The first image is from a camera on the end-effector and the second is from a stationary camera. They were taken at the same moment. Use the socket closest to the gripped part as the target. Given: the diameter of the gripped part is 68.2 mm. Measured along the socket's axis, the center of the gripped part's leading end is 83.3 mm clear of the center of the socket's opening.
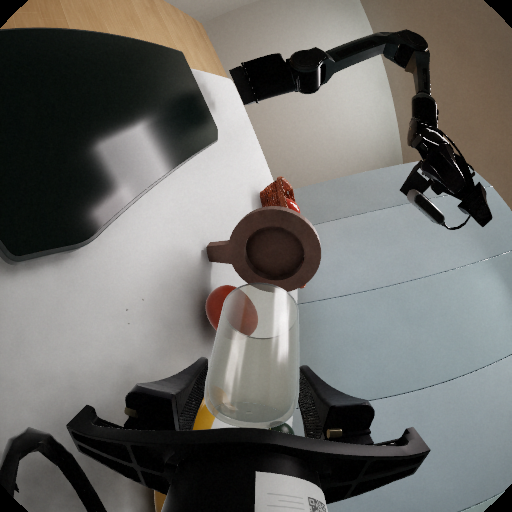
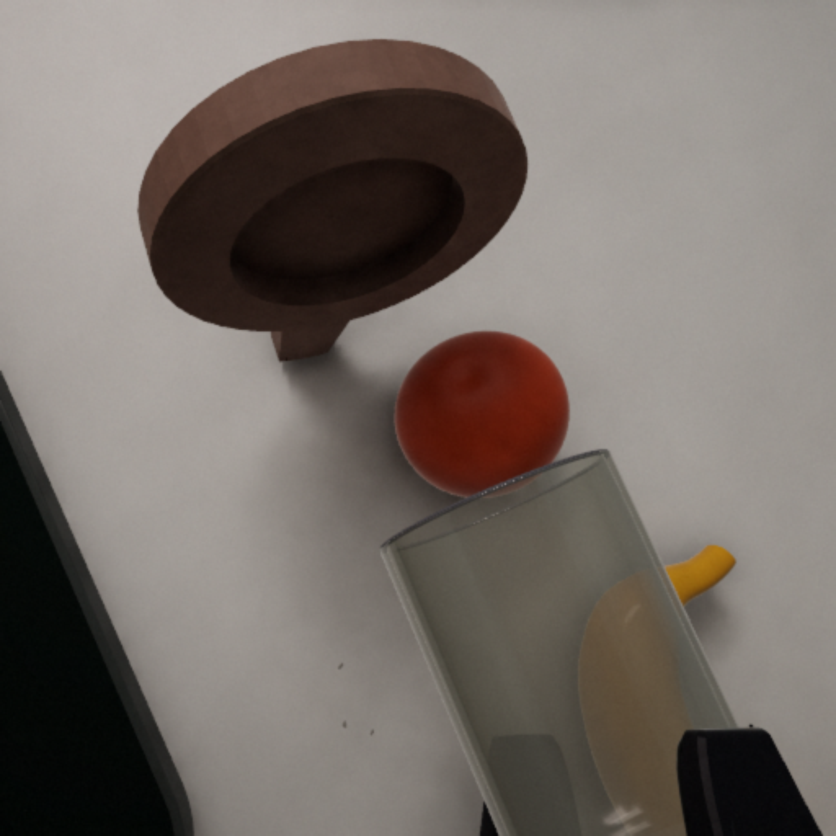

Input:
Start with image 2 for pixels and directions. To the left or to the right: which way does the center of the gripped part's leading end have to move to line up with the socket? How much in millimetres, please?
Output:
12.5 mm left

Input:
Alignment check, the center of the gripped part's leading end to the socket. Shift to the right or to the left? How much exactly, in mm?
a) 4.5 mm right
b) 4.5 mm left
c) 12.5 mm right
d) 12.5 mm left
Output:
d

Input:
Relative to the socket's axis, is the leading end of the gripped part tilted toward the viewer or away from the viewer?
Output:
Away

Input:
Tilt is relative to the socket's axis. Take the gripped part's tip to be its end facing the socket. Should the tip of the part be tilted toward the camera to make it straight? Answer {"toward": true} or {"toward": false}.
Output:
{"toward": true}

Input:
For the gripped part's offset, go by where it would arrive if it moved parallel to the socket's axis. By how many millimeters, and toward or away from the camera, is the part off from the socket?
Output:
8.8 mm away from the camera.

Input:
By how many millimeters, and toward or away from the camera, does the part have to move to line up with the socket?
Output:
8.8 mm toward the camera.

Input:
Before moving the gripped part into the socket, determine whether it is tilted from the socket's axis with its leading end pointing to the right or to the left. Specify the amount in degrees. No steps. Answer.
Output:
3 deg left

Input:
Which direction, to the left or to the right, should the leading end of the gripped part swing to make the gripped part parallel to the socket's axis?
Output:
Right
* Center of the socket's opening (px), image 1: (273, 255)
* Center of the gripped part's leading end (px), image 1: (260, 313)
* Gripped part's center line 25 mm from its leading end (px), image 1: (258, 333)
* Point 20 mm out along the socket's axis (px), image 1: (271, 263)
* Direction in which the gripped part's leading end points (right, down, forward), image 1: [0.08, -0.47, 0.88]
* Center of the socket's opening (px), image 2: (352, 244)
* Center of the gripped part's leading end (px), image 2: (493, 501)
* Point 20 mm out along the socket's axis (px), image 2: (373, 305)
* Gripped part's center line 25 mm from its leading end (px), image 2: (532, 588)
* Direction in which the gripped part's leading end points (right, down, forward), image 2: [-0.37, -0.88, 0.29]
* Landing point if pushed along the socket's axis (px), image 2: (395, 243)
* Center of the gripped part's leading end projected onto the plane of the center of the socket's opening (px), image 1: (272, 266)
